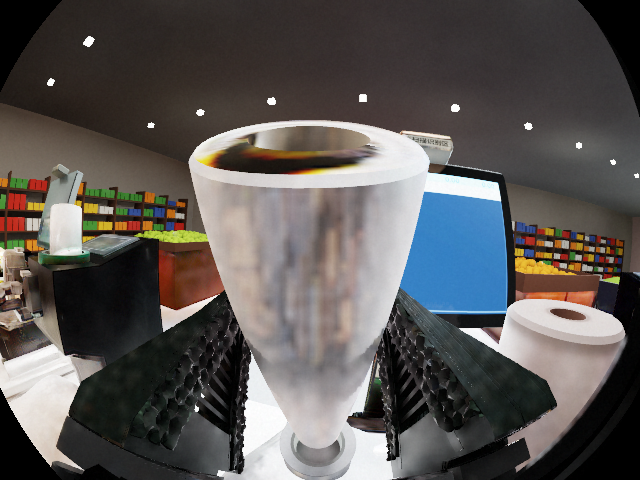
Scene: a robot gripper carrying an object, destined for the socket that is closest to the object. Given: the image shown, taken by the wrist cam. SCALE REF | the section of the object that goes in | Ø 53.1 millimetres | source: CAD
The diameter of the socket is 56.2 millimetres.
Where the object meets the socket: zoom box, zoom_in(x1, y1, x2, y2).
zoom_in(220, 280, 420, 480)
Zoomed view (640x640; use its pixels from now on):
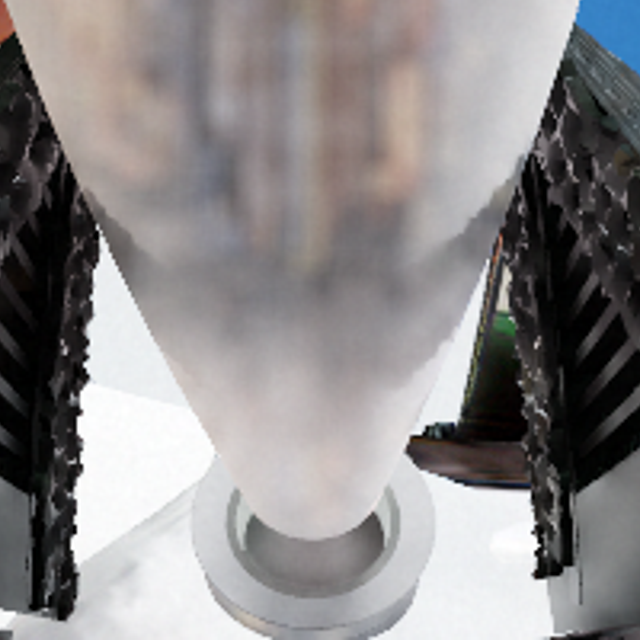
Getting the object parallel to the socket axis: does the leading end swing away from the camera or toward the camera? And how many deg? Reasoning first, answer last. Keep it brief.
If it were straight, the object would be seen about 19° from end-on
It's seen about 10° from end-on
Its back end leans 19 - 10 = 9° toward the camera, so its leading end points away from the camera
Answer: Toward, 9°
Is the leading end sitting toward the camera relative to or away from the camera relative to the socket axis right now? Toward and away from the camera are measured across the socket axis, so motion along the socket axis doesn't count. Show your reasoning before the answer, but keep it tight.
Leading end at x=312, y=473, socket at x=313, y=520
Gap along the axis ≈ 7.0 mm
Pushed straight in, it lands at x=312, y=479
Its miss has a component of 41.3 px away from the camera
Scale that way ≈ 2.35 px/mm
Offset = 41.3 / 2.35 = 17.6 mm
Answer: Away
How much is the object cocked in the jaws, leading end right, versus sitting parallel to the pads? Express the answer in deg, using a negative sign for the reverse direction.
0
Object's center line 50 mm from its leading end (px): x=311, y=447
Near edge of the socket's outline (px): x=317, y=589
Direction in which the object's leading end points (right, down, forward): [0.00, 0.81, 0.58]
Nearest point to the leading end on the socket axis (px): x=312, y=515
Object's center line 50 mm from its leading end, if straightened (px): x=309, y=425
